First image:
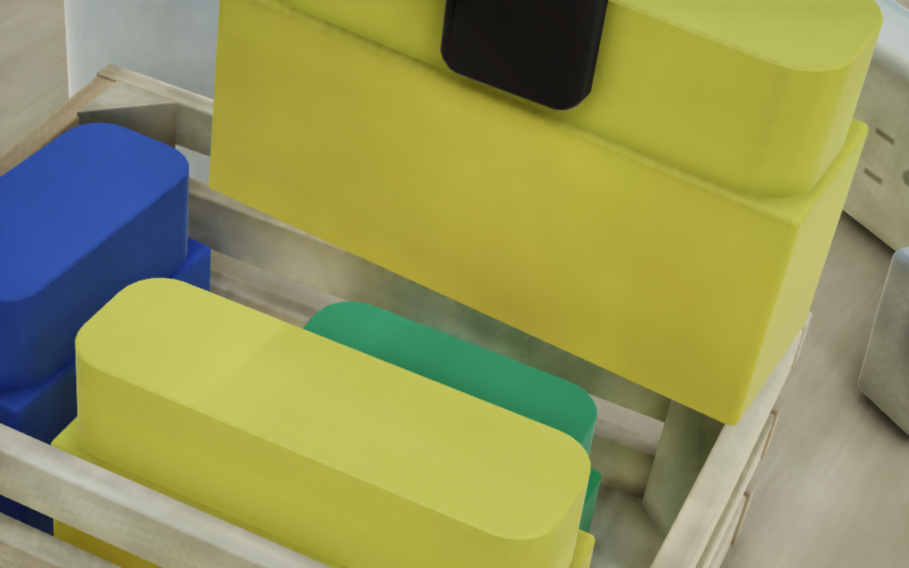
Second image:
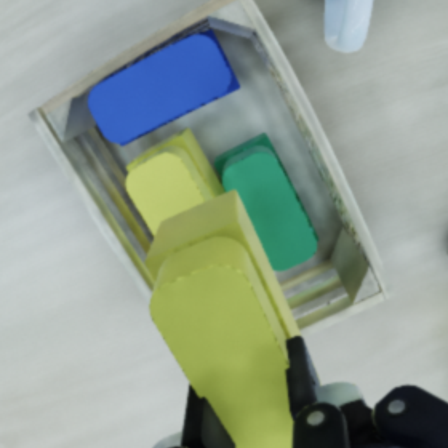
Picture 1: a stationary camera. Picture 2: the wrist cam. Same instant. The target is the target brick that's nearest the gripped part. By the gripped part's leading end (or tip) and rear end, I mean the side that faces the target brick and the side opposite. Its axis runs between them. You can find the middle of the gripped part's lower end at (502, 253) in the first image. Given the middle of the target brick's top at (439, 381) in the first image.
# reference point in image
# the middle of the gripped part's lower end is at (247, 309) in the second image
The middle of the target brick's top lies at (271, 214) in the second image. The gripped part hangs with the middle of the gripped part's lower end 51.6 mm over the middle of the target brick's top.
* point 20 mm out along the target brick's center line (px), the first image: (449, 300)
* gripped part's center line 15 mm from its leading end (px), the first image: (516, 178)
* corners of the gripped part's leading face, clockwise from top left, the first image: (205, 187), (308, 107), (806, 322), (734, 429)
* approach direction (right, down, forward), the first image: [-0.10, 0.78, 0.61]
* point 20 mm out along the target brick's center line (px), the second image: (274, 226)
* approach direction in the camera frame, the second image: [0.06, -0.42, 0.90]
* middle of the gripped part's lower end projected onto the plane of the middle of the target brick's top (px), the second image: (246, 261)
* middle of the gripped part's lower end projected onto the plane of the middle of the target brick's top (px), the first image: (467, 482)
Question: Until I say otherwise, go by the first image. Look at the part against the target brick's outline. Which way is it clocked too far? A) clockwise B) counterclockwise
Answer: A
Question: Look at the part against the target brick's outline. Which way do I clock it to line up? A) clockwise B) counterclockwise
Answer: B
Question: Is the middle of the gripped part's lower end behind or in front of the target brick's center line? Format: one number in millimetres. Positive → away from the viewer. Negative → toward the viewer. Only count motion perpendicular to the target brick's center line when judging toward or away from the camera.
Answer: -26
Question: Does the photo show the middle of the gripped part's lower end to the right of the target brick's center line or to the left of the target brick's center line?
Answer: right
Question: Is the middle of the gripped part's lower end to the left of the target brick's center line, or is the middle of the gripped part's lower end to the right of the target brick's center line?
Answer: right
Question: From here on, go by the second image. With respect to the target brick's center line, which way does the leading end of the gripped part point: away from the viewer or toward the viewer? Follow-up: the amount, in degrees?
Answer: 1.4° toward
